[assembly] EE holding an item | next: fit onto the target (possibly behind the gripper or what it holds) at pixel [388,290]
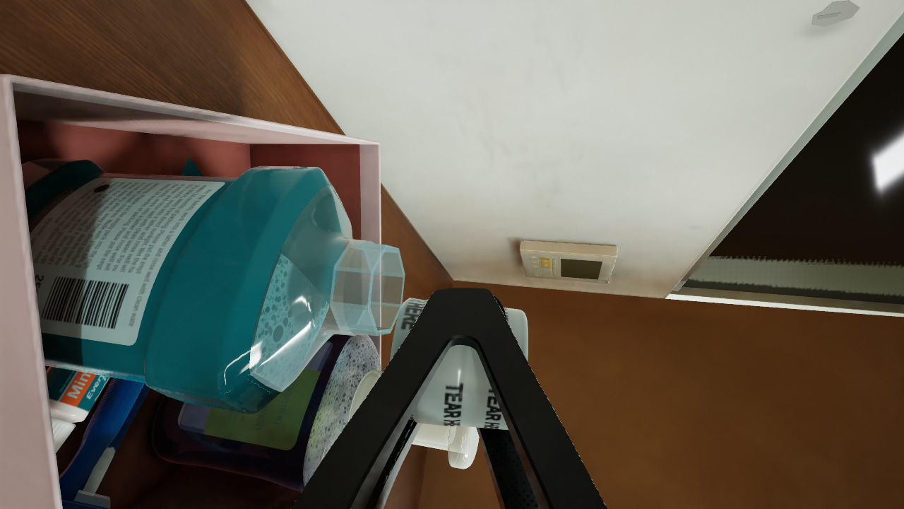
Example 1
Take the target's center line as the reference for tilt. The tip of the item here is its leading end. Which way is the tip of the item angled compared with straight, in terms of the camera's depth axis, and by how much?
Toward the camera, 11.2°
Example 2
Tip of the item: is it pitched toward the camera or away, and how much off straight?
Toward, 11.2°
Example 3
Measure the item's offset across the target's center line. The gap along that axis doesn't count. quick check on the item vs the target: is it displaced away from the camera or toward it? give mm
toward the camera, 1.3 mm
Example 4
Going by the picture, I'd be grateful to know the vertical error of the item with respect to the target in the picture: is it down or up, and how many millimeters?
Down, 17.4 mm
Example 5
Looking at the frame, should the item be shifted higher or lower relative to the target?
Higher
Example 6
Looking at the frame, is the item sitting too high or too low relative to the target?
Too low
